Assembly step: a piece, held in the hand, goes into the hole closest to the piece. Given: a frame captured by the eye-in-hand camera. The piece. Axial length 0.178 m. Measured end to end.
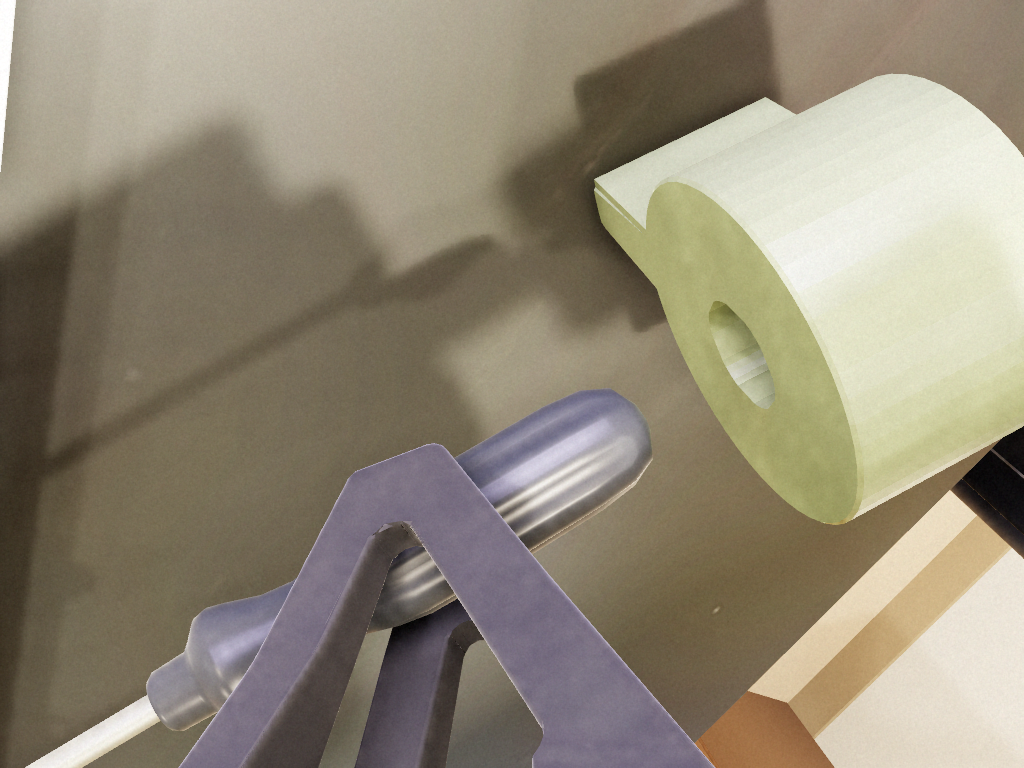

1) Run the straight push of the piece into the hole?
Not yet. Swing the piece's tail end 3.8° toward the top of the picture and 3.4° nearer to the camera, pivoting on its leading end. Move the piece 1.4 mm toward the top of the picture and 5.1 mm further from the camera. Then push it straight in.

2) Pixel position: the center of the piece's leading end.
(641, 416)

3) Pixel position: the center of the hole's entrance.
(740, 355)

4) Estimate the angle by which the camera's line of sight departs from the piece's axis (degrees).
80.8°

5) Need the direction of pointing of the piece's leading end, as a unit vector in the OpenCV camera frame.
[0.86, -0.51, 0.07]

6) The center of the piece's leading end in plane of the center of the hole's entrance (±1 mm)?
No

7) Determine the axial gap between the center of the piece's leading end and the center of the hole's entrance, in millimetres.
19.6 mm

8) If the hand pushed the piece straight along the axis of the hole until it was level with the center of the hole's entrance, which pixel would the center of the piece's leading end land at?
(755, 358)

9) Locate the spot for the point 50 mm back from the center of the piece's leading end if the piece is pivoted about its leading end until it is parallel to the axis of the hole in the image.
(334, 575)
